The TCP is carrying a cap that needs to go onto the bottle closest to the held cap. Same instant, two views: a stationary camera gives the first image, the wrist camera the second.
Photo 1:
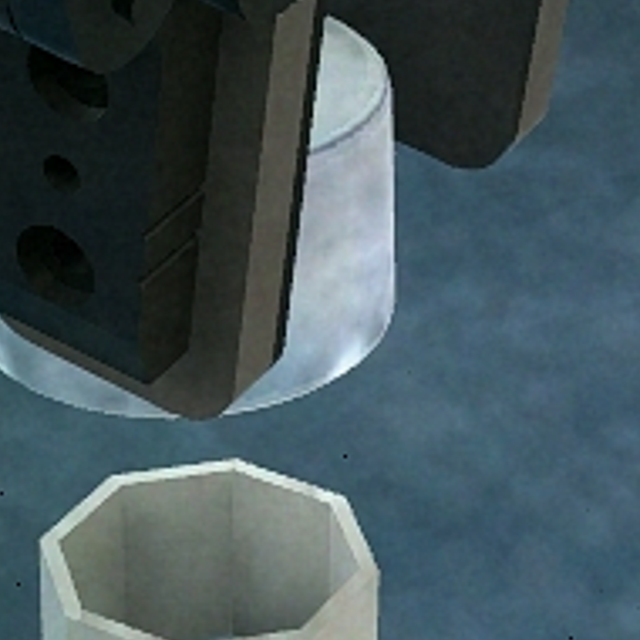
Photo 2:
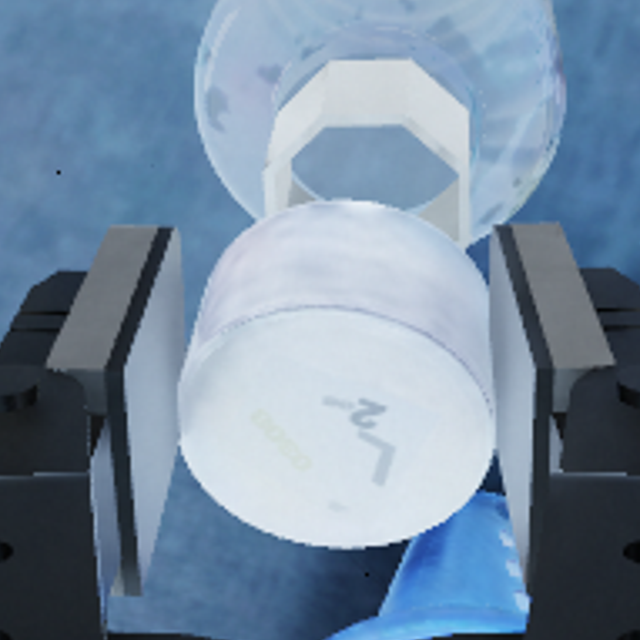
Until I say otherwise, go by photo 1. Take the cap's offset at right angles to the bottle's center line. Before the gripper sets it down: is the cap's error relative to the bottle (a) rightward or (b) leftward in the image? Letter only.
b

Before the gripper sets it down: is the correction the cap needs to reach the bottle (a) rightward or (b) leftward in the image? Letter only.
a

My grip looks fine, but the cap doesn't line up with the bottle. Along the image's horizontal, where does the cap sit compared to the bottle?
To the left of it.

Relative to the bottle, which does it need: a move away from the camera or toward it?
toward

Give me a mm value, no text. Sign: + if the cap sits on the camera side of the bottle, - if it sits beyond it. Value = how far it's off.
-2.6

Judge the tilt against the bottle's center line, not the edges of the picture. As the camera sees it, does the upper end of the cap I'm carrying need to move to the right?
Yes

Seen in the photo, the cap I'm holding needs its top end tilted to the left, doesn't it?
No

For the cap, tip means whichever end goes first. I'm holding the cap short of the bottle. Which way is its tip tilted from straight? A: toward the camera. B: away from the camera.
A

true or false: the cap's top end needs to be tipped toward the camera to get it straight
true
